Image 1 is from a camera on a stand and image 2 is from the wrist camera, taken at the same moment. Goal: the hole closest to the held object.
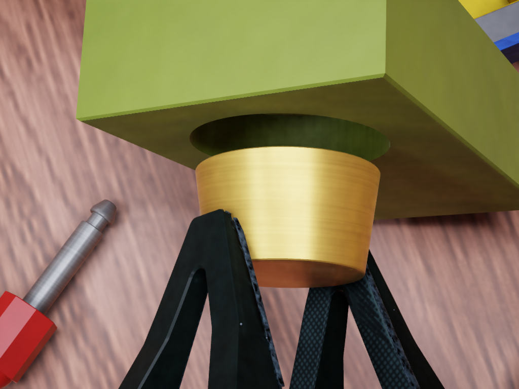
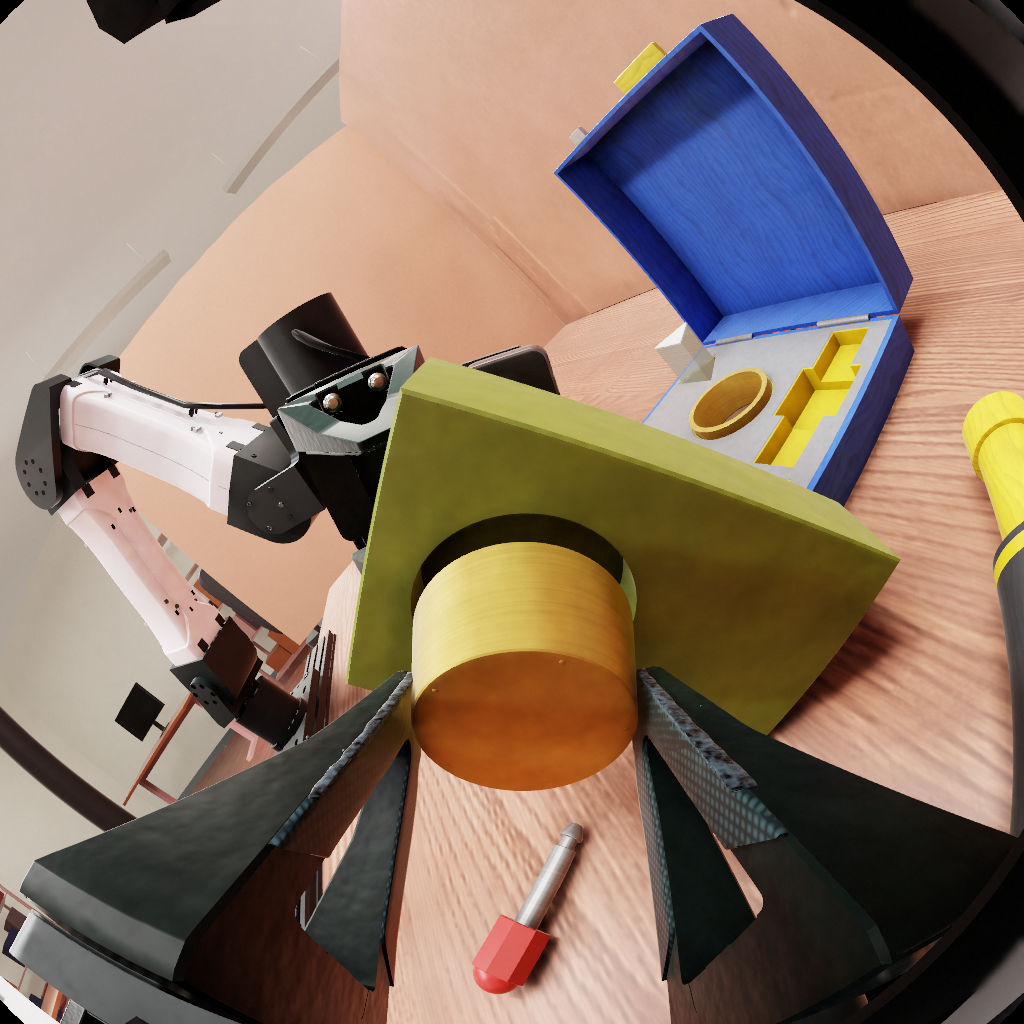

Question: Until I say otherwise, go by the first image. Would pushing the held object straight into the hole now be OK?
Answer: Not yet. Swing the held object's rear end 2° farther from the camera, pivoting on its leading end. Then push it straight in.
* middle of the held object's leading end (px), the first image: (287, 173)
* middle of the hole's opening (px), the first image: (289, 144)
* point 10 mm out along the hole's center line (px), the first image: (288, 179)
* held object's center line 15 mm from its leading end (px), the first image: (286, 227)
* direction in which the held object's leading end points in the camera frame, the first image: [0.02, -0.97, 0.26]
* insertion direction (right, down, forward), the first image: [0.04, -0.97, 0.22]
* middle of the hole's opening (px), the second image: (524, 614)
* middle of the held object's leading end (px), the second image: (523, 637)
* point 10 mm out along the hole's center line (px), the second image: (525, 642)
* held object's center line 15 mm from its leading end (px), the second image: (524, 683)
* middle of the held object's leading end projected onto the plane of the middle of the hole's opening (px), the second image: (522, 614)
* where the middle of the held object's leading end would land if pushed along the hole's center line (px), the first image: (288, 143)
